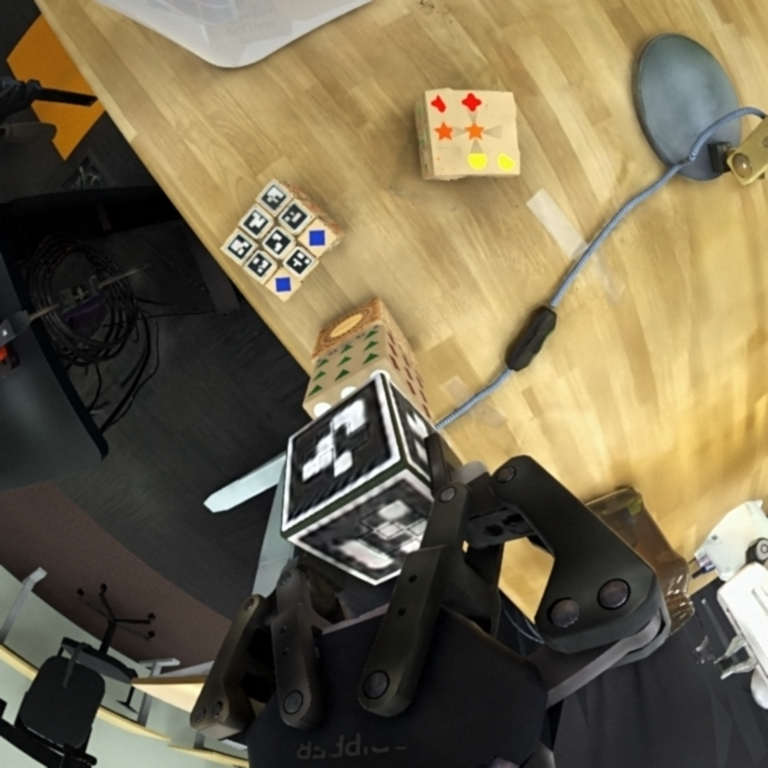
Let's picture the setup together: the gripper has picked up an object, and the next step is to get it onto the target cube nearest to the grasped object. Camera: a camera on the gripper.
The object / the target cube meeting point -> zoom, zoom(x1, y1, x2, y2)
zoom(230, 250, 580, 600)
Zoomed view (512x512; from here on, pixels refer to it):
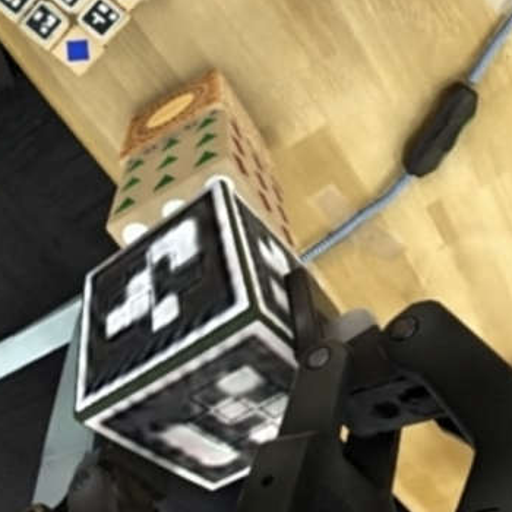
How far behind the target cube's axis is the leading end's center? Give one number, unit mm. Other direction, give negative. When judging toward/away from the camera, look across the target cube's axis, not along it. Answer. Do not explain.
-12.3
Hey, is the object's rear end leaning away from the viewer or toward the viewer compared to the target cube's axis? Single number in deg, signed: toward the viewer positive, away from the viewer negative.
-5
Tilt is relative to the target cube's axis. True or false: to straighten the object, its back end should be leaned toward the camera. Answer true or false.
true
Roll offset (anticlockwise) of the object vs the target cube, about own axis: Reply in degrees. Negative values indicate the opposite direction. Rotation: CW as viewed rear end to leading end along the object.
6
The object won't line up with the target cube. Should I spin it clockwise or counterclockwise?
Spin it 6° clockwise.
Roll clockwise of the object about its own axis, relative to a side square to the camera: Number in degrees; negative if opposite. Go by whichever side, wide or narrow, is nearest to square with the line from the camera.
-32
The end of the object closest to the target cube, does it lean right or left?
It leans left.
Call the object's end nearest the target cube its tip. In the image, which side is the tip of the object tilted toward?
Left
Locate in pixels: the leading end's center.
(203, 278)
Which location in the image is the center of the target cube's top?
(204, 249)
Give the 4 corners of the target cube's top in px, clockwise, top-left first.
(105, 231), (228, 159), (300, 265), (185, 323)
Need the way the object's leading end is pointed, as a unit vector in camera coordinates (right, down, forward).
[-0.13, -0.54, 0.83]
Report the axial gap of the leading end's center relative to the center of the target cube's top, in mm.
36.2
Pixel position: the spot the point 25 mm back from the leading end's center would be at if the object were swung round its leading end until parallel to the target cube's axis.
(204, 330)
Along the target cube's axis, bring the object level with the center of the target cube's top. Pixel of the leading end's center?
(203, 221)
